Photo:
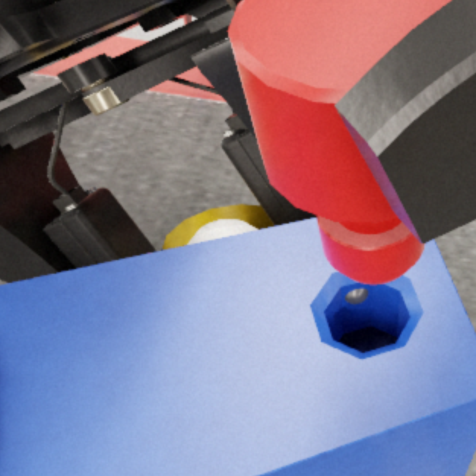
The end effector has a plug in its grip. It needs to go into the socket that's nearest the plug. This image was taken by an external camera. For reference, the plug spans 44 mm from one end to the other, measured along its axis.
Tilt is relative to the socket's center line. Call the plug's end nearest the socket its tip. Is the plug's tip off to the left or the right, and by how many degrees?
The right, 4°
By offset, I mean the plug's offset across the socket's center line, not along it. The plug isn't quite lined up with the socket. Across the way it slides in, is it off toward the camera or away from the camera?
toward
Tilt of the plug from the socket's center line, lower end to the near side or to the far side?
near side
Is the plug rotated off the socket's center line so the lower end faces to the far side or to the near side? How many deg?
near side, 3°
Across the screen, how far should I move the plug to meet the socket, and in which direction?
1 mm to the left
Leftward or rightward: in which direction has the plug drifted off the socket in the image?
Rightward
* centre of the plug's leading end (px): (376, 254)
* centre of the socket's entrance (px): (367, 309)
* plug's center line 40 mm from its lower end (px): (356, 49)
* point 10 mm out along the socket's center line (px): (367, 285)
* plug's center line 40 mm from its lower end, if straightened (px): (381, 63)
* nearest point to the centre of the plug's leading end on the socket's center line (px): (368, 208)
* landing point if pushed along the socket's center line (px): (373, 348)
